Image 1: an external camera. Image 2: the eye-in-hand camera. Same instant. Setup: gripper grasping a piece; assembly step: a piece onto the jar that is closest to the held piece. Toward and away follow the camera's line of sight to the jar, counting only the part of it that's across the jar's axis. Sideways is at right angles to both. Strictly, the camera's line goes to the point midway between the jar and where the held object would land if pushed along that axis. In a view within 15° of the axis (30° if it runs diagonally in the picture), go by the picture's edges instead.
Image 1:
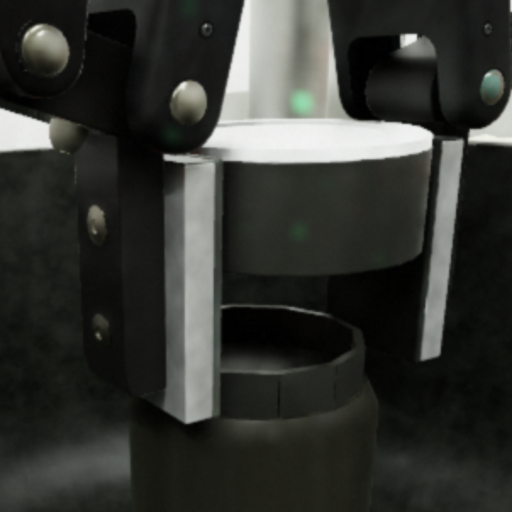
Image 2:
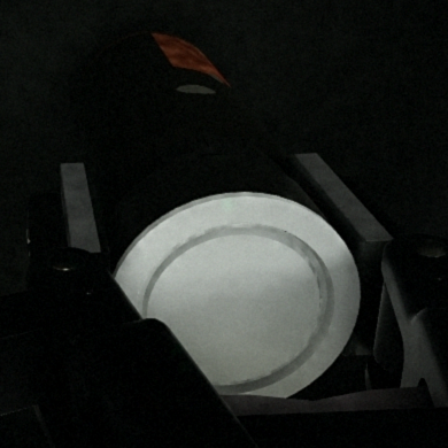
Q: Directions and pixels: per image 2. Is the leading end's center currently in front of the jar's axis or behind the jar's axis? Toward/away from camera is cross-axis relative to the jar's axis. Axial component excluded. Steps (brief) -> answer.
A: Image 2: leading end at (209, 259), jar at (211, 228)
Image 1: leading end at (282, 243), jar at (253, 335)
Let g be the gap along the axis, d the offset away from image 2's camera, and s the offset to the right in image 2
s ≈ -2.9 mm
In image 2 it looks 4.8 mm out along the axis: 0.52 g + 0.85 d + 0.01 s = 4.8
In image 1 it looks 14.3 mm out along the axis: 0.95 g + 0.14 d - 0.28 s = 14.3
Solving: g = 14.7 mm, d = -3.3 mm
Final answer: in front
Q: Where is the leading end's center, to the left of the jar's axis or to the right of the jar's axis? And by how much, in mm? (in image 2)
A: left, 2.9 mm
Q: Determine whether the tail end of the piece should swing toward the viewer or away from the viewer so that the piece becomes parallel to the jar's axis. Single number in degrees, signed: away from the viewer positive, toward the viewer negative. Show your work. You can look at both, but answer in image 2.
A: If it were straight, the piece would be seen about 33° from end-on
It's seen about 33° from end-on
Its tail end leans 33 - 33 = 0°
Final answer: 0
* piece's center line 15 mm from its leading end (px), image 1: (287, 143)
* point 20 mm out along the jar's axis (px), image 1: (256, 210)
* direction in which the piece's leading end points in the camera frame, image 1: [0.02, 0.93, 0.37]
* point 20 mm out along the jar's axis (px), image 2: (238, 282)
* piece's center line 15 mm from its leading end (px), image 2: (230, 305)
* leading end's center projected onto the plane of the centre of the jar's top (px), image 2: (191, 221)
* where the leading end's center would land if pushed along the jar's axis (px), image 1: (279, 333)
